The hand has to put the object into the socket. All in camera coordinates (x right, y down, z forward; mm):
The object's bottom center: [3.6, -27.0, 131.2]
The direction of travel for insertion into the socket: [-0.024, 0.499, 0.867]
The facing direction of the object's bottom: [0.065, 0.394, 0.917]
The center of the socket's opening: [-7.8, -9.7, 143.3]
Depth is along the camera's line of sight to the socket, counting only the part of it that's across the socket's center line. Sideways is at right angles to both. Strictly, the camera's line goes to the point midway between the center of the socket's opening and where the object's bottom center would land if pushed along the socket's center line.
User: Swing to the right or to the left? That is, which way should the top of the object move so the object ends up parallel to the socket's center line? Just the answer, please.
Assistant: Right
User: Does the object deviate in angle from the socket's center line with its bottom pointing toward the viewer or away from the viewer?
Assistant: Away
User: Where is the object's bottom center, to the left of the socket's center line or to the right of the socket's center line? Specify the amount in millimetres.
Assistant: 10.9 mm right
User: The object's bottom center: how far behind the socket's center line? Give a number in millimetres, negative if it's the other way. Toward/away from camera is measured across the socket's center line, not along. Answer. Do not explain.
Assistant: 9.0
